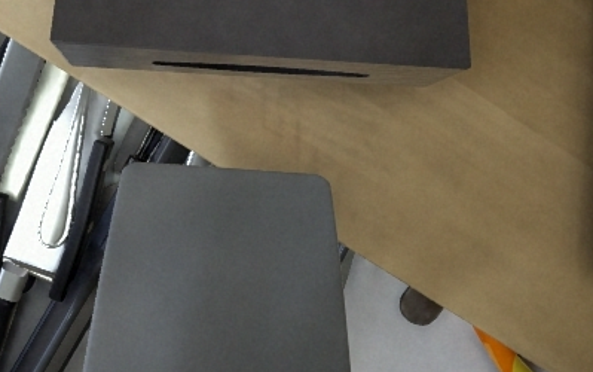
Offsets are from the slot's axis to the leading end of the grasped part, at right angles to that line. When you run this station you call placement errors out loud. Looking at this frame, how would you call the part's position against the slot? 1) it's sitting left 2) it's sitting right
1
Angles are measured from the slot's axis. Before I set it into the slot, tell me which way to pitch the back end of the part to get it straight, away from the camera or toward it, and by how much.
Away from the camera by 23°
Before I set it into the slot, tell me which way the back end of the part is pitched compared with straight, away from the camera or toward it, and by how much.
Toward the camera by 23°
